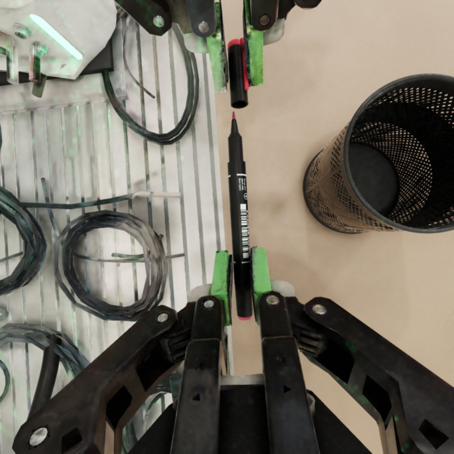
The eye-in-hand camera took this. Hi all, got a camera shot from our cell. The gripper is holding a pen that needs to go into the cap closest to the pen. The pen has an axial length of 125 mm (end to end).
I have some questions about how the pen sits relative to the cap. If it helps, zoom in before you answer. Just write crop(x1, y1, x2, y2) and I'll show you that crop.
crop(180, 70, 280, 170)
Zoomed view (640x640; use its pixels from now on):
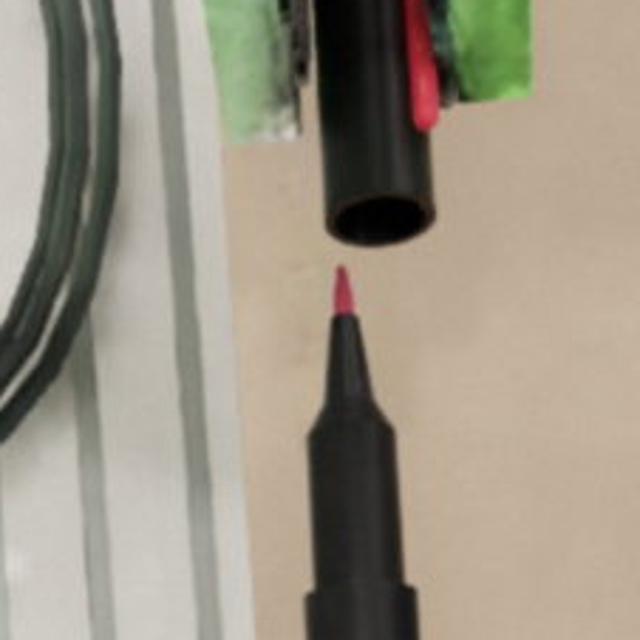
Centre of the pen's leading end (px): (341, 265)
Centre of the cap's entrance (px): (380, 220)
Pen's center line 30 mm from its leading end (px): (359, 585)
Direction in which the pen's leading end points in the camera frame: [-0.06, -1.00, 0.00]
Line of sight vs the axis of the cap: 64°
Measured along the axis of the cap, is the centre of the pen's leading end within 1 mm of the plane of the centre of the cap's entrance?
No
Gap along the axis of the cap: 0.6 cm
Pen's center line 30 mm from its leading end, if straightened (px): (361, 583)
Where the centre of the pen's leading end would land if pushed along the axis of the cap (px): (337, 203)
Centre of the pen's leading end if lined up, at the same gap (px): (384, 280)
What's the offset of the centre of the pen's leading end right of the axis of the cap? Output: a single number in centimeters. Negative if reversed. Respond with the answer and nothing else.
-0.4
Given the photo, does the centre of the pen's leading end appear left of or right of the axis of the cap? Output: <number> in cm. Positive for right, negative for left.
-0.4
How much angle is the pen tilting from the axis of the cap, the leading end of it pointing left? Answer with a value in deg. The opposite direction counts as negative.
0
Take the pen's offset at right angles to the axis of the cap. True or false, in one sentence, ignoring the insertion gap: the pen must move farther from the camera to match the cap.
True, it must move farther from the camera.
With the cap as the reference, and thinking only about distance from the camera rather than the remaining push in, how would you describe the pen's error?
Closer to the camera than the target
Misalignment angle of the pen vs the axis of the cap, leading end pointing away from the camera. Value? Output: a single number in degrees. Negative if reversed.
-1
